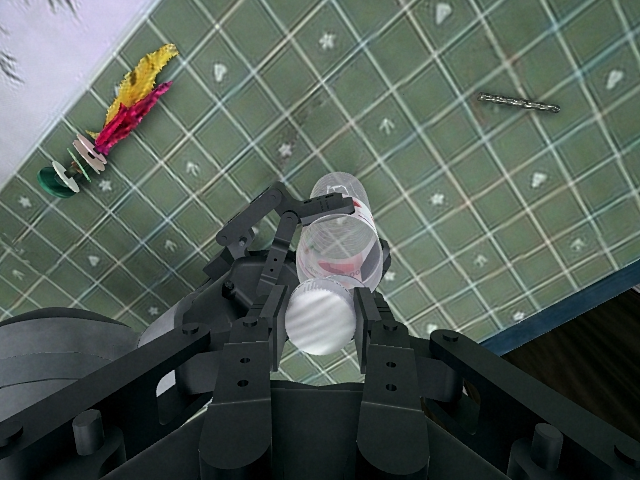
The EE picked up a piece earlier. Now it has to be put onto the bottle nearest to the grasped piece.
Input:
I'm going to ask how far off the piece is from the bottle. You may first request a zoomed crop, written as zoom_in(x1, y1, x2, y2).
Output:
zoom_in(260, 200, 420, 360)
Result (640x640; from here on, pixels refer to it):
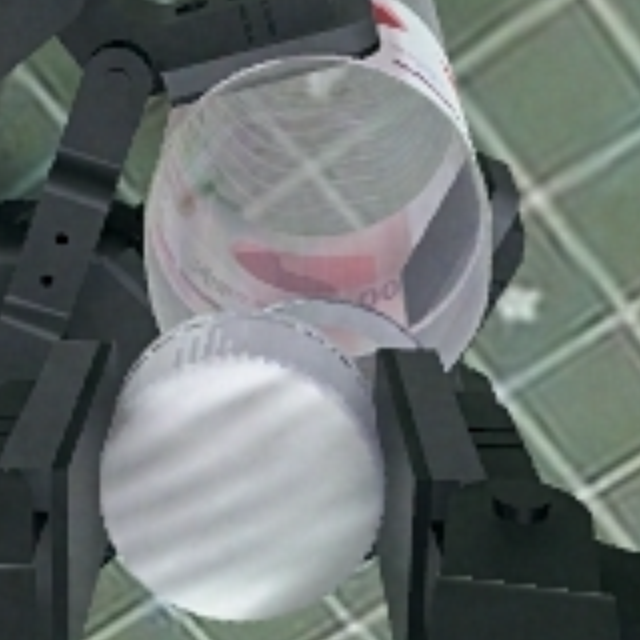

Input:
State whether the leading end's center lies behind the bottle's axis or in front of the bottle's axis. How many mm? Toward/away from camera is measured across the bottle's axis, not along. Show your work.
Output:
Leading end at (244, 434), bottle at (318, 408)
Gap along the axis ≈ 22.6 mm
Pushed straight on, it lands at (251, 335)
Its miss has a component of 70.0 px toward the viewer
Scale that way ≈ 6.29 px/mm
Offset = 70.0 / 6.29 = 11.1 mm
Final answer: In front, 11.1 mm

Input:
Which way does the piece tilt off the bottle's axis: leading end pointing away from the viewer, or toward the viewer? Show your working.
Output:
Leading end at (244, 434)
10 mm back along its center line: (242, 470)
If it were straight, that would be at (241, 486)
The difference has a component of 14.9 px toward the viewer
At about 7.37 px/mm, that's 14.9 / 7.37 = 2.0 mm
Its rear end leans asin(2.0 / 10) = 12° that way, so its leading end points away from the viewer
Final answer: Away

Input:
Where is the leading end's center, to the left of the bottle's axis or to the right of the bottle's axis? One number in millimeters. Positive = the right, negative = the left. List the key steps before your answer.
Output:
Leading end at (244, 434), bottle at (318, 408)
Gap along the axis ≈ 22.6 mm
Pushed straight on, it lands at (251, 335)
Its miss has a component of 68.4 px to the left
Scale that way ≈ 7.37 px/mm
Offset = 68.4 / 7.37 = 9.3 mm
Final answer: -9.3
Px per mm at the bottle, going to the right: 7.3
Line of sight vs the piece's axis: 23°
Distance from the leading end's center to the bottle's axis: 14.5 mm
